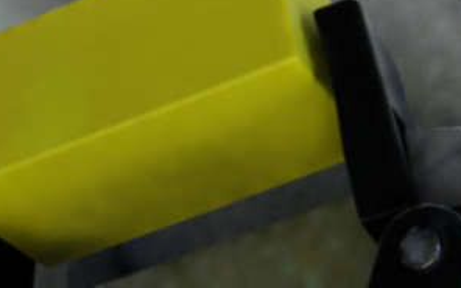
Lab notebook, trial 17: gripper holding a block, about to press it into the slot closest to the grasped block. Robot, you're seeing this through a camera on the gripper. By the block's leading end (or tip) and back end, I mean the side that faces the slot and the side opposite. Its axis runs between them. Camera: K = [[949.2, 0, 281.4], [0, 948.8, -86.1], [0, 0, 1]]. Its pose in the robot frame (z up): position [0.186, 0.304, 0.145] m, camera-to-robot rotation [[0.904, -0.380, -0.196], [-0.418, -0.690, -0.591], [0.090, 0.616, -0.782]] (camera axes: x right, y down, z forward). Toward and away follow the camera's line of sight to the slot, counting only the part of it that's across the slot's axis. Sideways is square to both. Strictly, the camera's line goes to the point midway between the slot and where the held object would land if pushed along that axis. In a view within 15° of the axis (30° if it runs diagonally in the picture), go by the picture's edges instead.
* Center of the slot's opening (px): (220, 166)
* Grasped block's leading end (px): (200, 141)
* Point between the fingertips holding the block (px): (165, 77)
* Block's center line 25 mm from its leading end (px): (129, 62)
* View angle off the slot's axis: 44°
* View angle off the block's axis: 42°
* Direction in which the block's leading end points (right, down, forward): [0.39, 0.65, 0.65]
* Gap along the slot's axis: 7.9 mm
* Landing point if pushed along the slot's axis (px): (221, 165)
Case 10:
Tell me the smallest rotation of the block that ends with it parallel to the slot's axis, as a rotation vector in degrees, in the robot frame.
[-4, 0, 1]
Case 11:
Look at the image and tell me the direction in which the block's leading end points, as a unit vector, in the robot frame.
[-0.02, -1.00, -0.07]
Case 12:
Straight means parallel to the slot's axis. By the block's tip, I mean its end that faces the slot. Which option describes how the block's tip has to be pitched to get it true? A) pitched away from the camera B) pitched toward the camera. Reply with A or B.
B
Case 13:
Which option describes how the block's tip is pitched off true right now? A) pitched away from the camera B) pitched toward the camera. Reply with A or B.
A
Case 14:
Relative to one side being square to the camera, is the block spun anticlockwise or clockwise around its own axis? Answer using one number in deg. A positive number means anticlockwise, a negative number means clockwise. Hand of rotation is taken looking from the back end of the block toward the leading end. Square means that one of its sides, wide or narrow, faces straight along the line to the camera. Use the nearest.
-30
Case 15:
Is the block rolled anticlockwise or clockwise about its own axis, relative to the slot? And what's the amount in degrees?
0°
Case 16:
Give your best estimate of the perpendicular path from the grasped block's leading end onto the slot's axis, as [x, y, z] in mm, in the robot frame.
[-0.3, 0.0, 0.0]
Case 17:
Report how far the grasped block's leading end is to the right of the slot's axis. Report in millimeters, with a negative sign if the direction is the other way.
0.3
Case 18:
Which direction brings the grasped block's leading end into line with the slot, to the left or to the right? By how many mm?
Left, 0.3 mm
